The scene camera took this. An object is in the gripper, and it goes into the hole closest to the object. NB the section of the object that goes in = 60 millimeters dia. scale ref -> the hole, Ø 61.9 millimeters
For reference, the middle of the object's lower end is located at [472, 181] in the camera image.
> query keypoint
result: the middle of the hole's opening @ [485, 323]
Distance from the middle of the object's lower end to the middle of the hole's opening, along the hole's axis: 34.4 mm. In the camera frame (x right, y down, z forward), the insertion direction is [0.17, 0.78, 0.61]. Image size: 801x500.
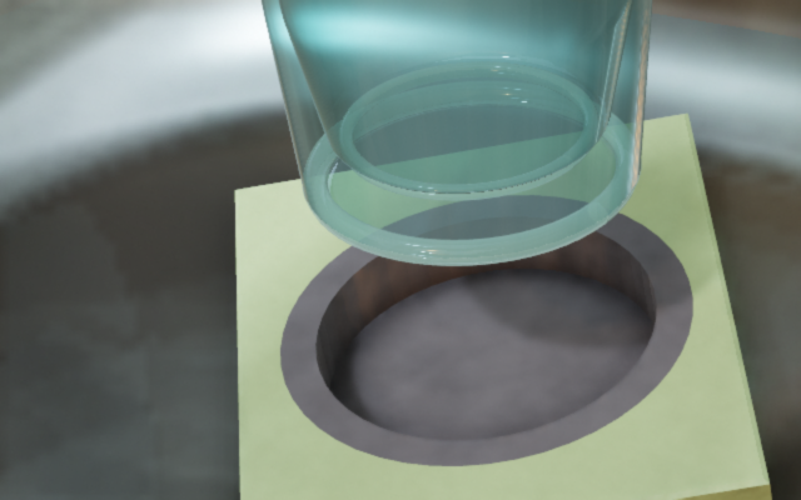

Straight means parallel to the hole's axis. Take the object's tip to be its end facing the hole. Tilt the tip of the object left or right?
Right
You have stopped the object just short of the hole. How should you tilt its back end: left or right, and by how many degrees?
Left, 5.8°
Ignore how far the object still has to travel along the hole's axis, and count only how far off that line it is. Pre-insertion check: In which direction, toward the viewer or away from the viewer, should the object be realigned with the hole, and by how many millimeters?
Away from the viewer, 3.5 mm
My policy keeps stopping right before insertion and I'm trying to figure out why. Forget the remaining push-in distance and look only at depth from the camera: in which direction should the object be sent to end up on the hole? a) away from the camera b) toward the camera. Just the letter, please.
a
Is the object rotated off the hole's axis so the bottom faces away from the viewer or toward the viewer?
Toward
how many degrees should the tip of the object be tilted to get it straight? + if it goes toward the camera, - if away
-5.7°
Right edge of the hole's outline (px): [654, 290]
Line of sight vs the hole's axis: 50.8°
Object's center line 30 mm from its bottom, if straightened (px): [444, 39]
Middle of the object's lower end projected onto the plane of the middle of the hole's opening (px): [501, 332]
